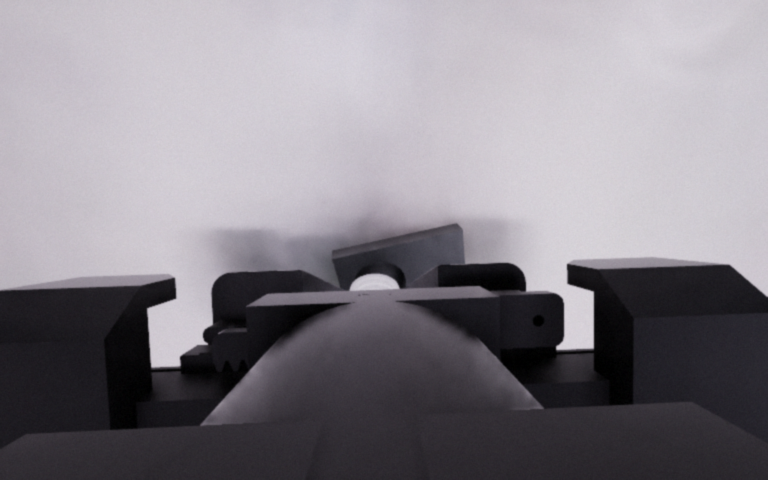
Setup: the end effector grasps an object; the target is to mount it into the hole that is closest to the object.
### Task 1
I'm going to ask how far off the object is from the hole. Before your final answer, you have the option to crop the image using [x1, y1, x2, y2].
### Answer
[310, 220, 430, 340]
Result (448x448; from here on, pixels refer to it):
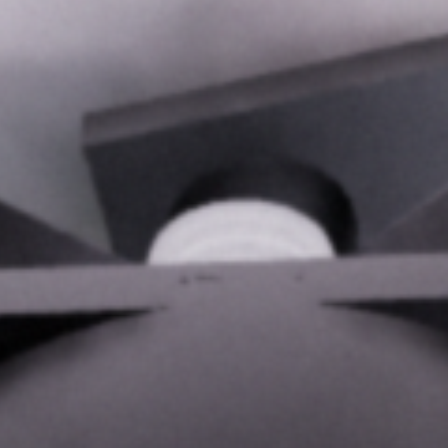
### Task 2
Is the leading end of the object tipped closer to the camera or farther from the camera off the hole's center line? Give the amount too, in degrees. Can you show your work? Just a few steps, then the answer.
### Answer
If it were straight, the object would be seen about 35° from end-on
It's seen about 50° from end-on
Its tail end leans 50 - 35 = 15° farther from the camera, so its leading end points closer to the camera
Answer: 15° closer
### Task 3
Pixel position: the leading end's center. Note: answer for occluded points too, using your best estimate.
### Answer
(241, 261)
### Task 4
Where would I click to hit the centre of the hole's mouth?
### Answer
(260, 243)
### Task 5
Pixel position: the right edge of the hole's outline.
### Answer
(357, 226)
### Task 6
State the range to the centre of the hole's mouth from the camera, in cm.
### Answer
16.4 cm
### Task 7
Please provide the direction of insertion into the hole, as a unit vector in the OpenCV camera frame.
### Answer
[-0.12, -0.41, 0.90]
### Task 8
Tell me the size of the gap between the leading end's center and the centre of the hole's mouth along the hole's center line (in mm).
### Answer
4.7
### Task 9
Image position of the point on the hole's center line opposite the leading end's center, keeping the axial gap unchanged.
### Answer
(263, 259)
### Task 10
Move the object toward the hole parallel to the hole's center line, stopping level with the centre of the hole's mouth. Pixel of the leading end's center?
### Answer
(239, 245)
